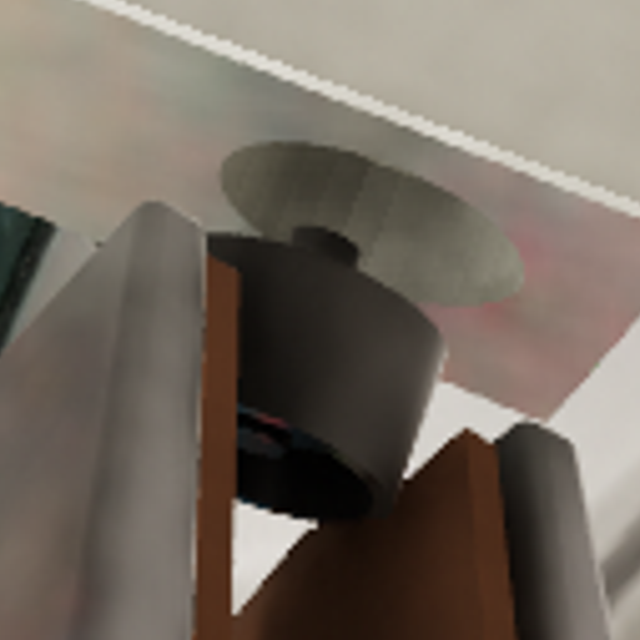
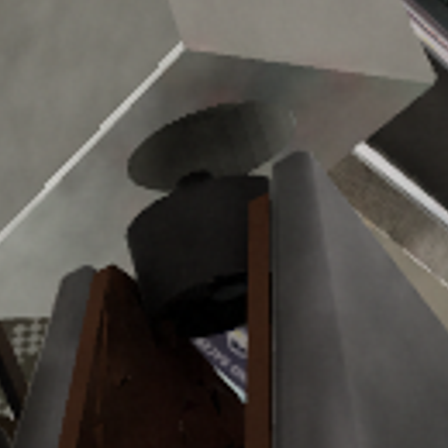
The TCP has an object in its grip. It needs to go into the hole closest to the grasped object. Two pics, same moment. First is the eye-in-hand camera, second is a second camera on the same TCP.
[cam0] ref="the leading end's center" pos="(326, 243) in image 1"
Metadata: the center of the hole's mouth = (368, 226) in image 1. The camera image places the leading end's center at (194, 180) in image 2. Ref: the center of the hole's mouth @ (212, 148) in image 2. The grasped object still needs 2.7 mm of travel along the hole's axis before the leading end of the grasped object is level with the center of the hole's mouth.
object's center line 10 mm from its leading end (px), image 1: (264, 407)
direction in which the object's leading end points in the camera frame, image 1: [0.38, -0.85, 0.35]
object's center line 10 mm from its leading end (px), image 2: (223, 273)
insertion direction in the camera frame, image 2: [-0.29, -0.81, 0.51]
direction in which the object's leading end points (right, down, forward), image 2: [-0.29, -0.80, 0.53]
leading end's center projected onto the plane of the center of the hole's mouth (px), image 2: (187, 157)
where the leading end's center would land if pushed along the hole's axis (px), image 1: (342, 201)
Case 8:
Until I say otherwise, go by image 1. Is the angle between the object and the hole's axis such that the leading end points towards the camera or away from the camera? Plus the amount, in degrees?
0 deg
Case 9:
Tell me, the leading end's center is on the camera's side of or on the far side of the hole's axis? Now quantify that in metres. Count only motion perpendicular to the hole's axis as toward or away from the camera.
0.0020 m to the camera's side
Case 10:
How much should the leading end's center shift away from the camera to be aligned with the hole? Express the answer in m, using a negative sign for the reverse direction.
0.0020
